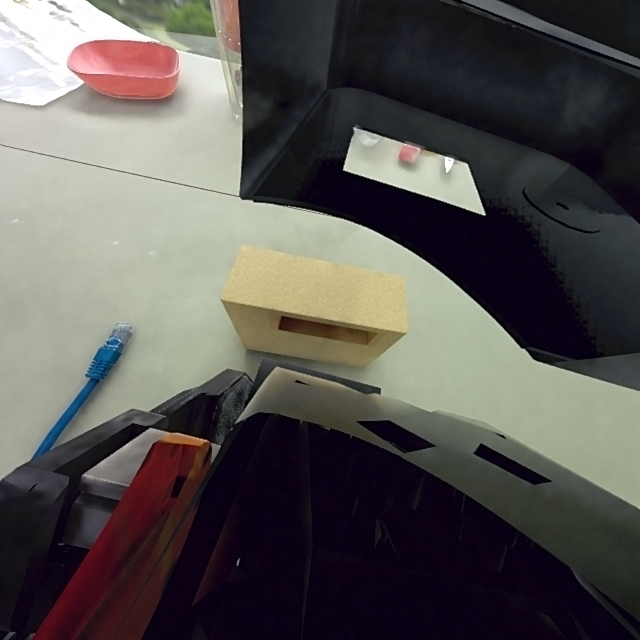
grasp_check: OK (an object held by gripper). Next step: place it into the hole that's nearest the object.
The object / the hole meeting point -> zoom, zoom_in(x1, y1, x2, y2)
zoom_in(240, 260, 430, 450)
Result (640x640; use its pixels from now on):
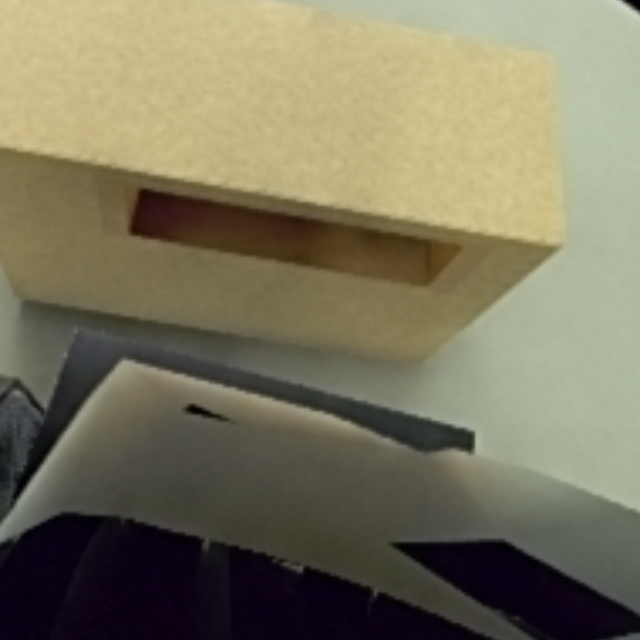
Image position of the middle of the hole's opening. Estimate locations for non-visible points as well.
[287, 240]
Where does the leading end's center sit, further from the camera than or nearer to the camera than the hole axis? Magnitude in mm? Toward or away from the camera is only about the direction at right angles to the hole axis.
9 mm nearer
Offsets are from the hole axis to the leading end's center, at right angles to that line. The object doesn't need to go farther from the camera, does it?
Yes, it does.
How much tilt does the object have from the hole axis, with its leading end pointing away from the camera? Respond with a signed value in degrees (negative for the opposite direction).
4
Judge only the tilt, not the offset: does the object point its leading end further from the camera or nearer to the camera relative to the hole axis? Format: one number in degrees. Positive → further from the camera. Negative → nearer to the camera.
4
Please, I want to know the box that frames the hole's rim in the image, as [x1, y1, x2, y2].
[124, 184, 465, 287]
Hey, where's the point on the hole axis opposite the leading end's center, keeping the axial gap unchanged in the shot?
[265, 412]
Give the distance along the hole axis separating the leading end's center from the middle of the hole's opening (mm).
30
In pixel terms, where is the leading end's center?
[266, 398]
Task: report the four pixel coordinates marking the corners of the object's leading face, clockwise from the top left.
[75, 324], [478, 431], [428, 460], [79, 369]
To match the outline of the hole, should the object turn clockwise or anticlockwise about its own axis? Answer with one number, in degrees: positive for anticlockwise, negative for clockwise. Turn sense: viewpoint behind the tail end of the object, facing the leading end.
2
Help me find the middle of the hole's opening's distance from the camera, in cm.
13.0 cm
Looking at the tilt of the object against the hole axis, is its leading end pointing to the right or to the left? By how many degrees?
4° right
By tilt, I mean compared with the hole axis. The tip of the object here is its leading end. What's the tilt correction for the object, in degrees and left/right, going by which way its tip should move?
4° left
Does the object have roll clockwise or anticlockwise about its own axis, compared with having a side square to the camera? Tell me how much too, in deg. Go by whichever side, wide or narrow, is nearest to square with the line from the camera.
7° clockwise
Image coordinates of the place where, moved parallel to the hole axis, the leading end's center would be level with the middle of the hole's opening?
[290, 215]
